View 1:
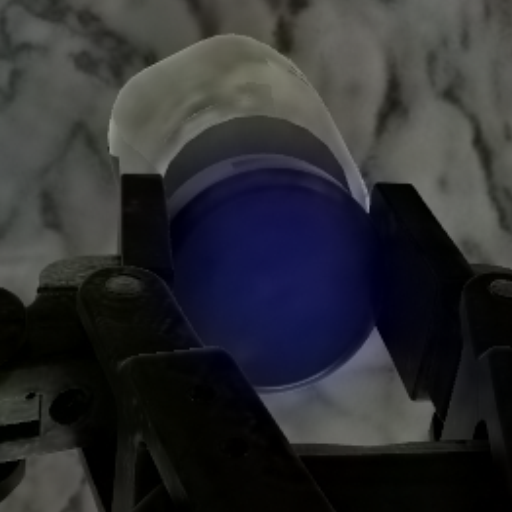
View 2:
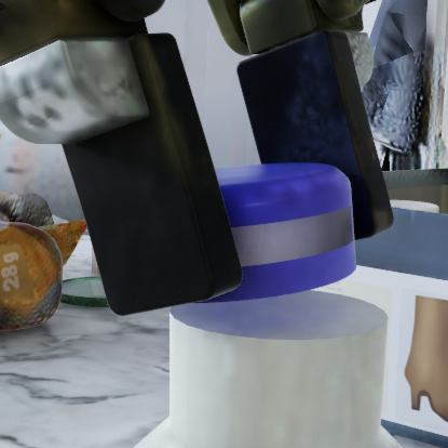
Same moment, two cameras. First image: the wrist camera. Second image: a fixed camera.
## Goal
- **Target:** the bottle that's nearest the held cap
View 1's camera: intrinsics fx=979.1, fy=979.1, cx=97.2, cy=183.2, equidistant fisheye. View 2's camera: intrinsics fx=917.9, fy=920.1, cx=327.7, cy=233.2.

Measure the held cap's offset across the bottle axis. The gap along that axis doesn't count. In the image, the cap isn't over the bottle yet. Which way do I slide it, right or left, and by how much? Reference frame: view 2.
Right, 7 mm
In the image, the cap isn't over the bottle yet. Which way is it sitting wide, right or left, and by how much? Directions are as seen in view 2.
Left, 7 mm
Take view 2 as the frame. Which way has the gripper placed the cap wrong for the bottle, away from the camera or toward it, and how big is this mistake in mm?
Away from the camera, 4 mm.
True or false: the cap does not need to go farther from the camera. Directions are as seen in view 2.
True
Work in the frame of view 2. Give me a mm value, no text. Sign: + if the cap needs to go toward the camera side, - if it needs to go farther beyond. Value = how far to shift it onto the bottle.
4
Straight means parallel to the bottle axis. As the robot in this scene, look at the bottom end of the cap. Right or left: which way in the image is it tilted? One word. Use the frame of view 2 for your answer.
right
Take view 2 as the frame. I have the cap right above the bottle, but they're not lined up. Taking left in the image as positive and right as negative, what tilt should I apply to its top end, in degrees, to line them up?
-8.0°
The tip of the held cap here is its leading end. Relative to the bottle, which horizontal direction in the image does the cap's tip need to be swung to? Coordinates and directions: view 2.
Left
